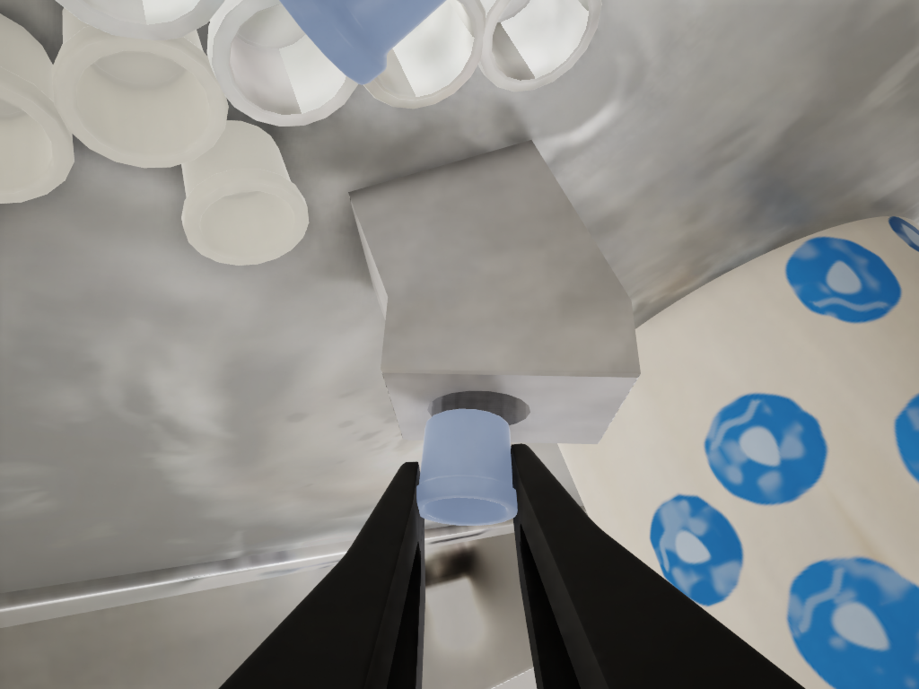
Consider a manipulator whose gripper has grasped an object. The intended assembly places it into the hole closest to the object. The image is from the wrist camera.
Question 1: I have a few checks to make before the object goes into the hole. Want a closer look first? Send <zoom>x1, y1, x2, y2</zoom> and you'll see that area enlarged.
<zoom>370, 330, 580, 540</zoom>
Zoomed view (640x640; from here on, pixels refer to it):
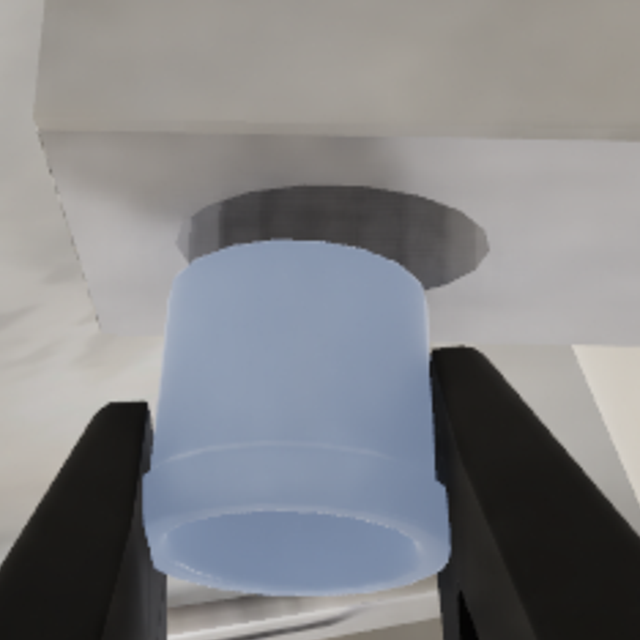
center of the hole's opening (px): (332,247)
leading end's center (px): (297,293)
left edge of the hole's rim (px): (175,243)
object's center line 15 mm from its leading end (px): (291,520)
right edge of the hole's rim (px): (489,250)
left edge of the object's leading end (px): (168,289)
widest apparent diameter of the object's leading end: 256 px
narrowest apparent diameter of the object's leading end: 107 px
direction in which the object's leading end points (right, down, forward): [0.03, -0.84, 0.54]
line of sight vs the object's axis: 66°
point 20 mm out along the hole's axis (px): (327,555)
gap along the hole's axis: 3.3 mm
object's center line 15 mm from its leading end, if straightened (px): (292,525)
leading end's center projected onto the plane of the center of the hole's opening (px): (298,246)
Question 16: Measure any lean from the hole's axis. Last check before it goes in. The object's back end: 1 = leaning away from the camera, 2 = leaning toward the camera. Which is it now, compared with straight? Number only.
2
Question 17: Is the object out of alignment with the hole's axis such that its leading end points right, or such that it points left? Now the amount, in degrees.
0°
